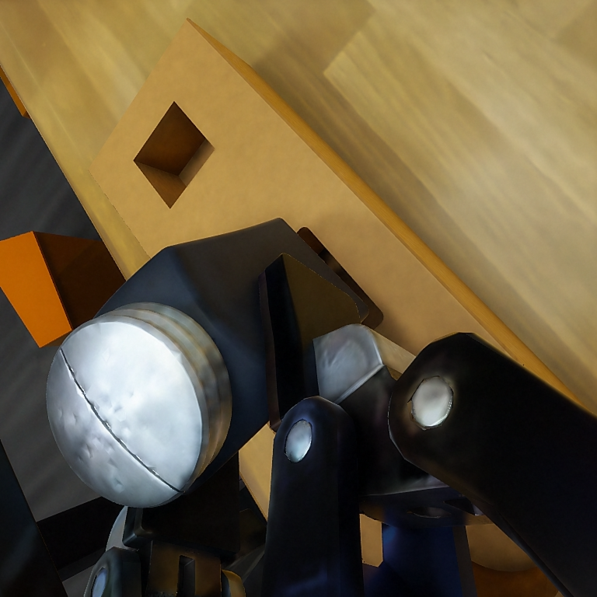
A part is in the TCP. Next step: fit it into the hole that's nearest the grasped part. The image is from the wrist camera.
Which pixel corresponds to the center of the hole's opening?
[300, 313]

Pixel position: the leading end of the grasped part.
[283, 305]

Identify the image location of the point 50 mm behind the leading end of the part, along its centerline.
[180, 374]

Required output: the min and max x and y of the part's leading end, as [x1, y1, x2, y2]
[204, 213, 373, 390]

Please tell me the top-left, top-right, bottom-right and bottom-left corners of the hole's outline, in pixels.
[304, 223], [387, 317], [296, 403], [226, 310]

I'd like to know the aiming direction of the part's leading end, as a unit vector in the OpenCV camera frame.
[0.35, -0.24, 0.91]

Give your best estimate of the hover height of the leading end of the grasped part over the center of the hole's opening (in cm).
0.69 cm

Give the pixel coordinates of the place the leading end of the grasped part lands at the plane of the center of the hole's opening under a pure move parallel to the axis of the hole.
[295, 305]

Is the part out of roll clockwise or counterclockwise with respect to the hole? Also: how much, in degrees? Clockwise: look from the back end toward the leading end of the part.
Clockwise, 1.4 degrees

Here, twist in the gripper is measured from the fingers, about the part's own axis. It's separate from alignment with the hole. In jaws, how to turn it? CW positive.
+3.8°

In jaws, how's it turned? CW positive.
-3.8°

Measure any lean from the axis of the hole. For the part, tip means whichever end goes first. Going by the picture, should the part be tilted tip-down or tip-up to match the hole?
tip-down

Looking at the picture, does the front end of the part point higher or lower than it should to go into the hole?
higher

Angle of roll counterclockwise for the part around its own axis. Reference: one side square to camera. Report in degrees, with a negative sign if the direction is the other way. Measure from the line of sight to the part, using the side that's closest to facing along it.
11.3

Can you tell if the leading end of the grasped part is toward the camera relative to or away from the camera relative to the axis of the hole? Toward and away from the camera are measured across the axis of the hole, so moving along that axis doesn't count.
Away

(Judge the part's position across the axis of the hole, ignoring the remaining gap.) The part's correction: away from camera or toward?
Toward the camera.

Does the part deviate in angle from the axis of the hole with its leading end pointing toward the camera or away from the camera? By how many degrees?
Away, 7.2 degrees
